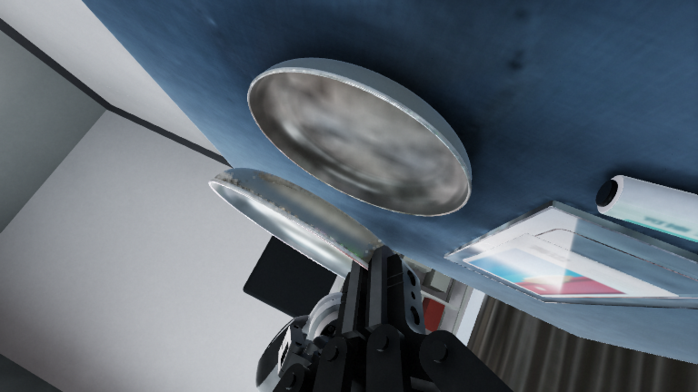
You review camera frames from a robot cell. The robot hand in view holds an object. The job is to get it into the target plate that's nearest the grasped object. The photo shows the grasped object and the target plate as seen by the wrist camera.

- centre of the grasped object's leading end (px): [322, 222]
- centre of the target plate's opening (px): [352, 161]
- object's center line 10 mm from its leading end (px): [314, 236]
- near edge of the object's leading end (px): [334, 202]
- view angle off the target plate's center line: 67°
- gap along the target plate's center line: 37 mm
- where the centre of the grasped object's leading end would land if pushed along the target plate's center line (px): [347, 174]

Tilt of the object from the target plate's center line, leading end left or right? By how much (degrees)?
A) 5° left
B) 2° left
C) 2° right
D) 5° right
D

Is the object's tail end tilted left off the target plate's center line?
yes

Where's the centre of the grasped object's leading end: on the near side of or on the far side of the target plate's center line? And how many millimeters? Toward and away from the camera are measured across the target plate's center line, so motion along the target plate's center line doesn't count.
far side, 24 mm

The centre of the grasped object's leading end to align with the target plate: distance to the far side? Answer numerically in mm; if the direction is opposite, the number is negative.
-24

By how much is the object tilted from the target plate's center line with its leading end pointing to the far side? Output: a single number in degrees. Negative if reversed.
2

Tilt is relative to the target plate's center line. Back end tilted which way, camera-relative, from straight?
Toward the camera.
